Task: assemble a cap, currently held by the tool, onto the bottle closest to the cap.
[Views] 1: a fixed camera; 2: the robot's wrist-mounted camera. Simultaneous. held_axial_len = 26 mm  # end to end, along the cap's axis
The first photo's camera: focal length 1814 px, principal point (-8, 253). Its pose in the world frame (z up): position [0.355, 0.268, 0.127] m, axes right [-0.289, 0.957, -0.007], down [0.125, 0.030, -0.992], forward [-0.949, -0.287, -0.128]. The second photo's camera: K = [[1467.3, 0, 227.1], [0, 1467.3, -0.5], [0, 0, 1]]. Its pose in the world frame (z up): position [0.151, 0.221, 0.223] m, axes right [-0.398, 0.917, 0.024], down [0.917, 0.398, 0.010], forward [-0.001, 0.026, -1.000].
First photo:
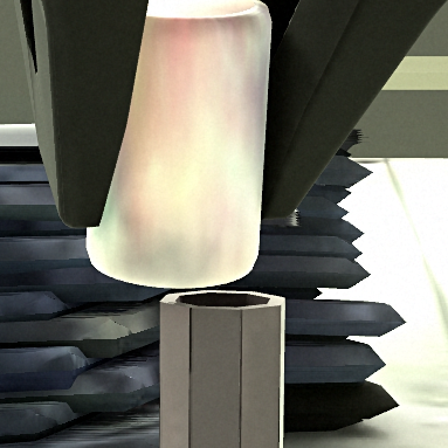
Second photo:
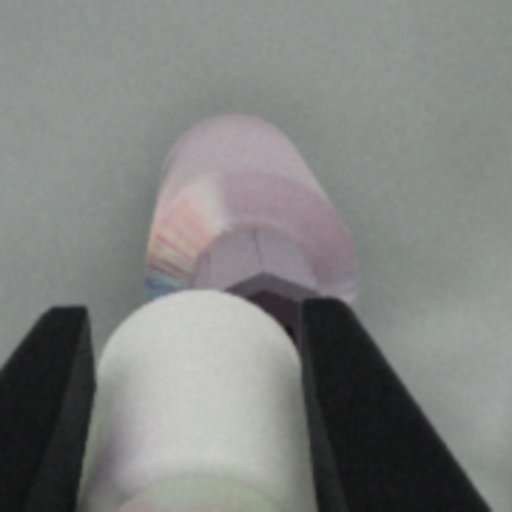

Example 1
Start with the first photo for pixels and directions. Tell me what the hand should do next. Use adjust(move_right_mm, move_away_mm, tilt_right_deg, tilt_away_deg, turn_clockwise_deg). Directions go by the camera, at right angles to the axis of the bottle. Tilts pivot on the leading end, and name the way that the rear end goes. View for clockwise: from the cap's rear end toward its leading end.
adjust(5.1, 2.8, -2, 12, 0)
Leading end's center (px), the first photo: (171, 262)
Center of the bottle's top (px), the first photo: (223, 299)
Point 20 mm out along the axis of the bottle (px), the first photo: (225, 98)
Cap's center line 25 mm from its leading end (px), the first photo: (181, 11)
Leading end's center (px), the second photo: (200, 379)
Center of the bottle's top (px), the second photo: (266, 347)
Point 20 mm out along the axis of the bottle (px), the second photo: (280, 417)
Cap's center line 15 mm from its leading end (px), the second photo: (198, 478)
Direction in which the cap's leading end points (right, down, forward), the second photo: [-0.01, -0.22, 0.98]
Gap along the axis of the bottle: 4.1 mm
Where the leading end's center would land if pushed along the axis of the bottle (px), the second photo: (199, 366)
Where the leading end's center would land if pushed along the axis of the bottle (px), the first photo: (171, 303)

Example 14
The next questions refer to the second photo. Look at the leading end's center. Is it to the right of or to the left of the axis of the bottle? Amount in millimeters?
Left, 5.6 mm

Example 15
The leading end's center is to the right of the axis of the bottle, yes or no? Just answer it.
No
